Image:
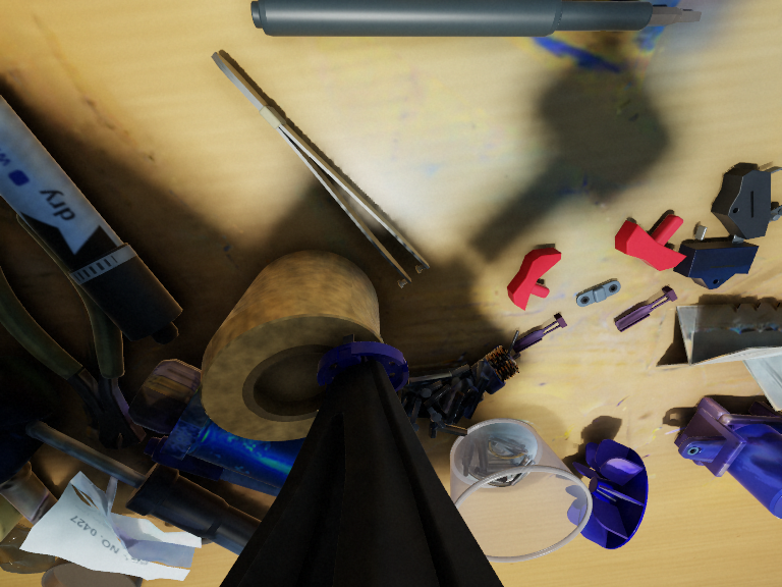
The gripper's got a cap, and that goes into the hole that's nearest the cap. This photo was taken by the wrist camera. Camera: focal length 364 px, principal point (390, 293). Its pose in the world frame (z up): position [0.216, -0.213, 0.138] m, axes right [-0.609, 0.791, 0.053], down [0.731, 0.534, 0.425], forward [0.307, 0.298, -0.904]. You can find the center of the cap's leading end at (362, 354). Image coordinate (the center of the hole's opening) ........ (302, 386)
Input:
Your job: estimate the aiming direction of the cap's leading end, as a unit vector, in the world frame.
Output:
[-0.27, -0.24, -0.93]

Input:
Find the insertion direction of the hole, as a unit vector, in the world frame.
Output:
[0.00, -0.35, -0.94]

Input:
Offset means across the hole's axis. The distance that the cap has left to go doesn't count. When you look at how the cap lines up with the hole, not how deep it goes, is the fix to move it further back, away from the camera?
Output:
Yes

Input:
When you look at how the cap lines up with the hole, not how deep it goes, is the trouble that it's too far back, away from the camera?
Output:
No

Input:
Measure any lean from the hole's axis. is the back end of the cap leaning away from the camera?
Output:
yes

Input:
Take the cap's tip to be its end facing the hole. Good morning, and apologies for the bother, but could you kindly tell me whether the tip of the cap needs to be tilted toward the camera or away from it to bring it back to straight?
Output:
Away

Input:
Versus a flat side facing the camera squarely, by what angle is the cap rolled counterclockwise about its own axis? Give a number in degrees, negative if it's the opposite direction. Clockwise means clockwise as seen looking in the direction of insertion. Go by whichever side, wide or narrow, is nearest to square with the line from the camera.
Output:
22

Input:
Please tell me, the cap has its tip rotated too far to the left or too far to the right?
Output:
Too far to the right.

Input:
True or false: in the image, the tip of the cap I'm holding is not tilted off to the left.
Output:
True

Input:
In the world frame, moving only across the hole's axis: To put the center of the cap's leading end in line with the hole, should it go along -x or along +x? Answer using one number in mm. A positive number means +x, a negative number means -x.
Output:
20.0

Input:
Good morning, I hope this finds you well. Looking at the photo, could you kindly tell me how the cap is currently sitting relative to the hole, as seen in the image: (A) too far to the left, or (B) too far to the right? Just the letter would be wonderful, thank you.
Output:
B

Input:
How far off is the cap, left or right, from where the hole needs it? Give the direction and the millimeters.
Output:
20.6 mm right
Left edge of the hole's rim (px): (255, 401)
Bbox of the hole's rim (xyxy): [253, 352, 348, 415]
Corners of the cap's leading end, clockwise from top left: (342, 336), (353, 333), (380, 369), (370, 372)
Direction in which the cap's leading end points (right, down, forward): [-0.07, -0.72, 0.69]
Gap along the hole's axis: 1.6 mm
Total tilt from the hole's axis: 17°
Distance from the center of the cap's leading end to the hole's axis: 22.0 mm
